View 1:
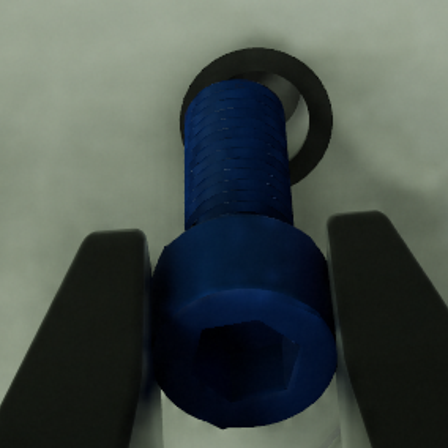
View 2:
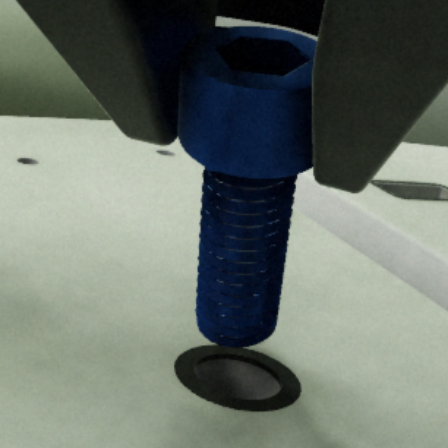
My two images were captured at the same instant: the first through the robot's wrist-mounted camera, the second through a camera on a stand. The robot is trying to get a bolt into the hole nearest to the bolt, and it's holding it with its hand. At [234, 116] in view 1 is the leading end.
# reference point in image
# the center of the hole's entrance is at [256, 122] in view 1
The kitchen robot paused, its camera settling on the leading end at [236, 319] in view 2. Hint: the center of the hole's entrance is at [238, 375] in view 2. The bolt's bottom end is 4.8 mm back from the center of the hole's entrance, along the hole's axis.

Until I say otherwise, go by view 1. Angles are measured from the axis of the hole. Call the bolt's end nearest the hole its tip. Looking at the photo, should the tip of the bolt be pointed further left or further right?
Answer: It should be pointed further left.

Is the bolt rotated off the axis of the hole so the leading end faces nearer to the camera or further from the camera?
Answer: Nearer

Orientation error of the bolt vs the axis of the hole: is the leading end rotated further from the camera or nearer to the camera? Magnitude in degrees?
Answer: Nearer, 18.1 degrees

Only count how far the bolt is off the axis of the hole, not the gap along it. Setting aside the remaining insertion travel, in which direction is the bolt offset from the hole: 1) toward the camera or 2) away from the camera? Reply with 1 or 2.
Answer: 1

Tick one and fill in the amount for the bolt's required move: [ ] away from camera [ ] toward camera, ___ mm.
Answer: Away from camera, 2.2 mm

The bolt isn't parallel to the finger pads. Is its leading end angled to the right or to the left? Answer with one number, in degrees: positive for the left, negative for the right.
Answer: -0.6
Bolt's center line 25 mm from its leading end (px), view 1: [243, 327]
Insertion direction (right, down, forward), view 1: [-0.04, -0.20, 0.98]
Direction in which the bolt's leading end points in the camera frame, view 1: [-0.03, -0.50, 0.87]
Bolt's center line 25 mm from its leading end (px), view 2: [257, 91]
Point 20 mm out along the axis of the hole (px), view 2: [282, 183]
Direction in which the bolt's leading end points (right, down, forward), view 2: [-0.08, 0.75, 0.66]
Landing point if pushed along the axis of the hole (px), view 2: [226, 361]
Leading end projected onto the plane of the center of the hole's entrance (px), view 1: [232, 99]

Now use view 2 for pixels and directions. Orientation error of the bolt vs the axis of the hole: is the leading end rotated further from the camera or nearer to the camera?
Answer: Further

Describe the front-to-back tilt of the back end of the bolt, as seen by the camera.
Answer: Leaning toward the camera
